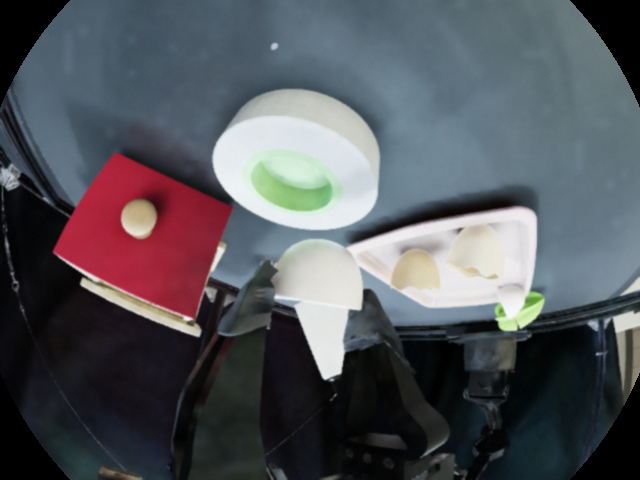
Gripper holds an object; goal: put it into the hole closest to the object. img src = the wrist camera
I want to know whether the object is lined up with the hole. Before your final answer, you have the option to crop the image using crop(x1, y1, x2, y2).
crop(120, 80, 400, 360)
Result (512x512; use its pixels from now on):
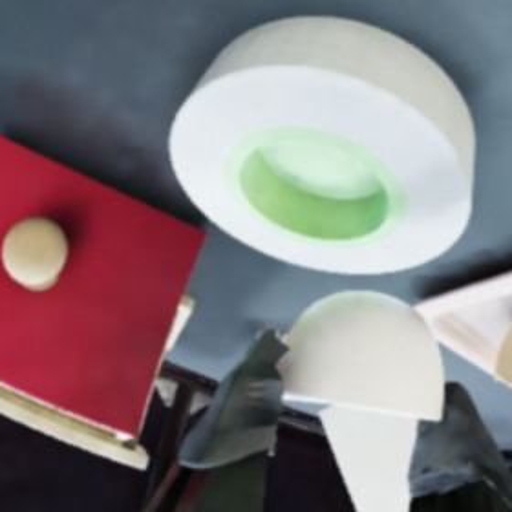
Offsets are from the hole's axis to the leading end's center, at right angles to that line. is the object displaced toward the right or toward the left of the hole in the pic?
toward the right
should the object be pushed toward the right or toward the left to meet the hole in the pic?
toward the left
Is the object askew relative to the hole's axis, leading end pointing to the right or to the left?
left
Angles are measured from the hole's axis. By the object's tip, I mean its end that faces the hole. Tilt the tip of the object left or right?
Right
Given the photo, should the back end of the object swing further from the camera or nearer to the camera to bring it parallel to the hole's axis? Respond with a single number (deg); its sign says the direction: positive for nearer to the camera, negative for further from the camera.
10
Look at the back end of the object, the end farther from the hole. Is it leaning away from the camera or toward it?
Away
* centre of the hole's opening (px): (312, 196)
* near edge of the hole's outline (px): (319, 143)
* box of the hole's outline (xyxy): [239, 140, 389, 240]
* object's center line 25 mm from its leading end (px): (355, 401)
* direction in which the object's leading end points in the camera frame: [0.17, -0.95, 0.27]
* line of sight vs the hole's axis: 54°
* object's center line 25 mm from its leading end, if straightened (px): (352, 398)
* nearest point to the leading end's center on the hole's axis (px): (287, 274)
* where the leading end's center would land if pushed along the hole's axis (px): (389, 216)
